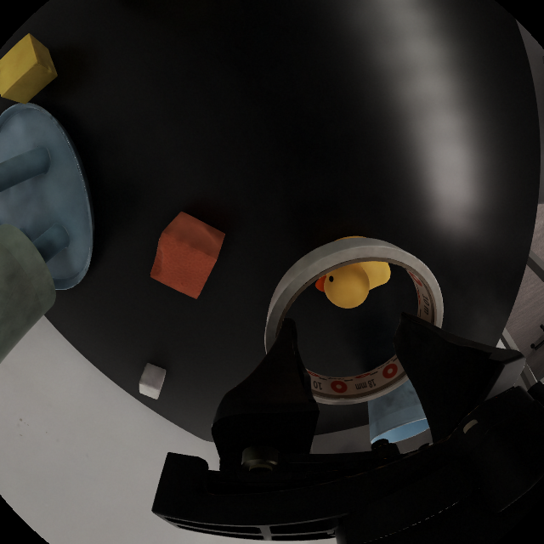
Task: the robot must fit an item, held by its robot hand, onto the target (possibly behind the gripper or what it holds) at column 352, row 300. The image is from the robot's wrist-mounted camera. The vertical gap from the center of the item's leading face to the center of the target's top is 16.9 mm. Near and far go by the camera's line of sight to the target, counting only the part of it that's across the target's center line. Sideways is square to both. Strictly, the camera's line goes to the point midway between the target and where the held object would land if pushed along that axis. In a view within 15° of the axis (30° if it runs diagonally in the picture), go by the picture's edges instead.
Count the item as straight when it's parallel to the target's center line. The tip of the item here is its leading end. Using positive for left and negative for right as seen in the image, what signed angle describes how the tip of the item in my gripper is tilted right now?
5°
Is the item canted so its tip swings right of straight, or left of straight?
Left
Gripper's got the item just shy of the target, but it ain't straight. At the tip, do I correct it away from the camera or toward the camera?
Toward
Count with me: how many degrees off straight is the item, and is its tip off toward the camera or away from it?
16 degrees, away from the camera.
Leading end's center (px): (353,322)
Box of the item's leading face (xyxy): [268, 236, 427, 384]
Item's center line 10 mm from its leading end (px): (357,332)
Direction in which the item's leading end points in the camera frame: [0.06, -0.32, 0.95]
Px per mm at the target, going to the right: 1.7
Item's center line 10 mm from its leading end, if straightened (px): (357,337)
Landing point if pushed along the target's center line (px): (346,301)
